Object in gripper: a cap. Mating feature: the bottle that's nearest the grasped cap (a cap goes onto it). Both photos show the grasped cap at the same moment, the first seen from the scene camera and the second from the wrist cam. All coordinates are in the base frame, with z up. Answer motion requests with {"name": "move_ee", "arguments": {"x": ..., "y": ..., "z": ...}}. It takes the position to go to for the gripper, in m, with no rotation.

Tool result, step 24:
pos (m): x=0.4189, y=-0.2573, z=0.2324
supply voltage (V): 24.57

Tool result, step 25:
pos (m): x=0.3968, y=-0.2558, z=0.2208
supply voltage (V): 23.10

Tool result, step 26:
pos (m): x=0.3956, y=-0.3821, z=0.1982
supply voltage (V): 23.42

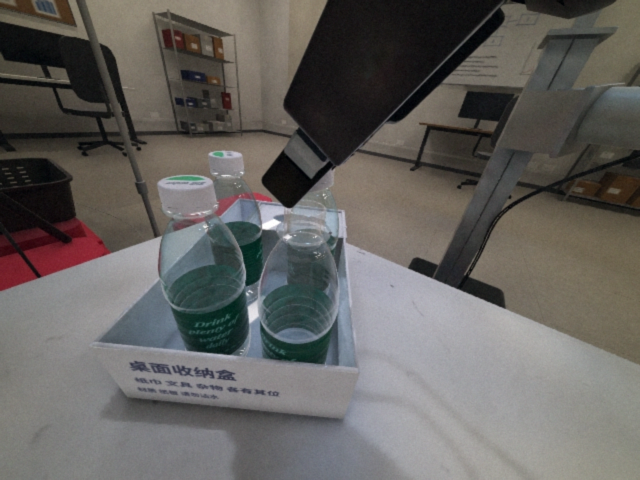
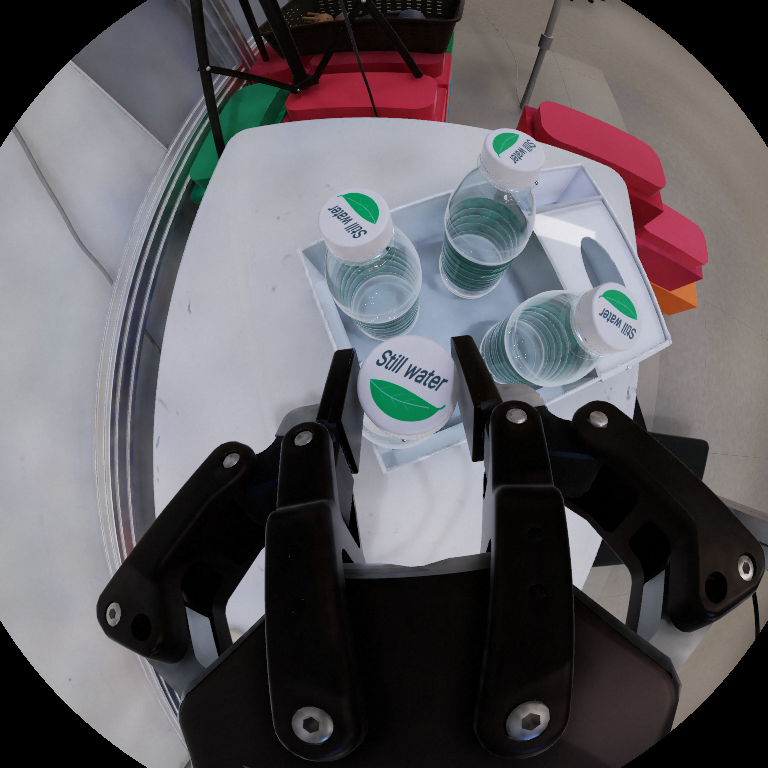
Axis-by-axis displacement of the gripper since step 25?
x=-0.0012, y=-0.1263, z=-0.0226
